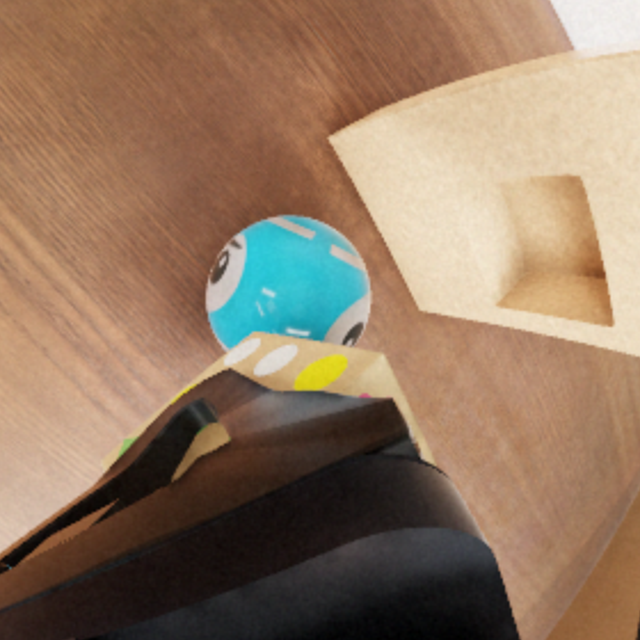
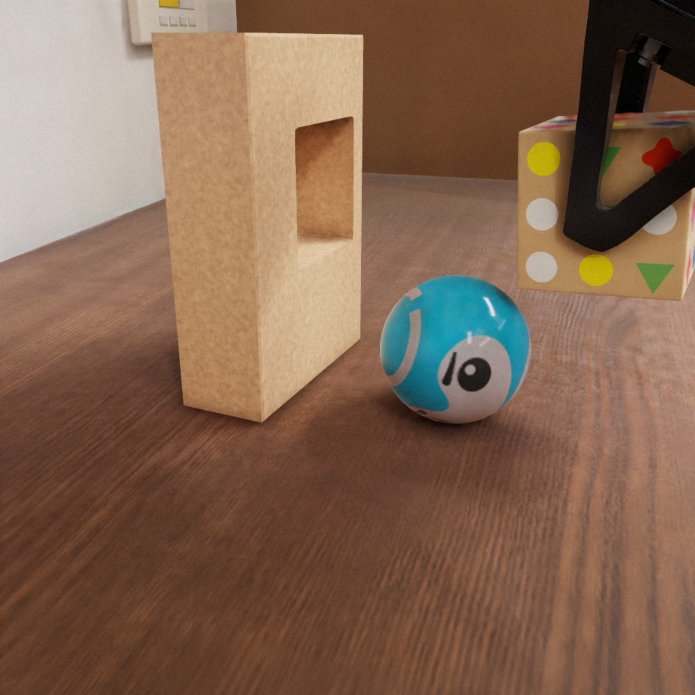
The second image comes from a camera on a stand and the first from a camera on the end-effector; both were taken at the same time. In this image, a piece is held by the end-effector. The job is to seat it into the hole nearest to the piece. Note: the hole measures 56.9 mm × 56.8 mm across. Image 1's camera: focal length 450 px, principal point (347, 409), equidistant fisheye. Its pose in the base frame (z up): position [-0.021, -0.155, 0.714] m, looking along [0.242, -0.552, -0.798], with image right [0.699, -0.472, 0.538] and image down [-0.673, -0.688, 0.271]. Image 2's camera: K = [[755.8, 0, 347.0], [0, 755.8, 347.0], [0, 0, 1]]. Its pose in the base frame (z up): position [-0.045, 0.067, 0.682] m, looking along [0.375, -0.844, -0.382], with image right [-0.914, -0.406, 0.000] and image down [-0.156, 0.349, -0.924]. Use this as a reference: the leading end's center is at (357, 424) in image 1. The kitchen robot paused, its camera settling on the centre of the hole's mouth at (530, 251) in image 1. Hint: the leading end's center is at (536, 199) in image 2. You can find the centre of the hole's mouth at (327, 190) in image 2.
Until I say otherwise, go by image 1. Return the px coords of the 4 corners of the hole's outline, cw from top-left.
(444, 185), (581, 174), (615, 329), (494, 306)
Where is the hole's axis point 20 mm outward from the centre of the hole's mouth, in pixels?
(501, 281)
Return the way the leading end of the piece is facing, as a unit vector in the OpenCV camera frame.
[0.68, -0.64, 0.35]
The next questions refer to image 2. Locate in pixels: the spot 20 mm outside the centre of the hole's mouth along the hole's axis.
(370, 193)
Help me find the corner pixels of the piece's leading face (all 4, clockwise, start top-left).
(515, 131), (555, 115), (553, 252), (515, 289)
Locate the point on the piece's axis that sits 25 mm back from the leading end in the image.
(604, 199)
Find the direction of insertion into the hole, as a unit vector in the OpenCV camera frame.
[-0.91, -0.16, 0.38]
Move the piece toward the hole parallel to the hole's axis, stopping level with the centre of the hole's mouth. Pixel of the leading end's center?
(323, 181)
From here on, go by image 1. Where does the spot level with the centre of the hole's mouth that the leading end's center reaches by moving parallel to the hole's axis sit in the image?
(537, 244)
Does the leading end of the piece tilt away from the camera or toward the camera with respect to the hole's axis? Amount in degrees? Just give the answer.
Away, 6°
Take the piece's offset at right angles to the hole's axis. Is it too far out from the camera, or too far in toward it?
Too far in toward the camera, 5 mm.
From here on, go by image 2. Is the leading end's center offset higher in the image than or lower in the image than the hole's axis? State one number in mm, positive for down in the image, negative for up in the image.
-3
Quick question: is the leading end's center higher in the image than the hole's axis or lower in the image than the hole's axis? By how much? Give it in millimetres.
Higher, 3 mm
